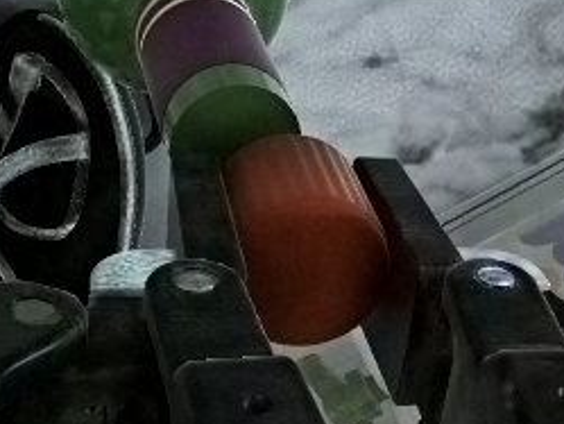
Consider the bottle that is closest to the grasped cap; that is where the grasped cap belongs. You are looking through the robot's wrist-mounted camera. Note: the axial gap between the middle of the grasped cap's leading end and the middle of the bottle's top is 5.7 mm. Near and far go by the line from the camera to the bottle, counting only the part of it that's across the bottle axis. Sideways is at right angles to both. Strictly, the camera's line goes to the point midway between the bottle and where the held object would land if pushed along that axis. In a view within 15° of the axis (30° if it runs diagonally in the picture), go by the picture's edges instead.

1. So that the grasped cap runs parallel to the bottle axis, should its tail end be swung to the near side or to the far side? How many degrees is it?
5 deg to the far side
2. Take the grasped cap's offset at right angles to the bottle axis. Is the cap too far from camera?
Yes
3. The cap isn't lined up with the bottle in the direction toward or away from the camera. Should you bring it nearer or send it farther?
Nearer
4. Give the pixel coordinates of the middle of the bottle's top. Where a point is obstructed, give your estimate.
(236, 146)
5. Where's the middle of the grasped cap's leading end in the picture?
(283, 205)
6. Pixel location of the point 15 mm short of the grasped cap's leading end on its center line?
(300, 253)
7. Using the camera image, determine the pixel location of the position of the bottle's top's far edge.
(257, 199)
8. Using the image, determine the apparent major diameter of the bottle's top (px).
135
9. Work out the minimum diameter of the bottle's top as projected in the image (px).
117
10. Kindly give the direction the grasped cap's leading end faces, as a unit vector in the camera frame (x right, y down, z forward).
[-0.03, -0.43, 0.90]
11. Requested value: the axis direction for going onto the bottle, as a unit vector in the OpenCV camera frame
[-0.08, -0.50, 0.86]
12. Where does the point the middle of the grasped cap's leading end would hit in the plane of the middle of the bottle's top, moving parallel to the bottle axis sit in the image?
(276, 186)
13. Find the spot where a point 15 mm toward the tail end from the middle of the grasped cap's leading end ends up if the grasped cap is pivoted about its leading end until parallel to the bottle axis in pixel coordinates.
(305, 260)
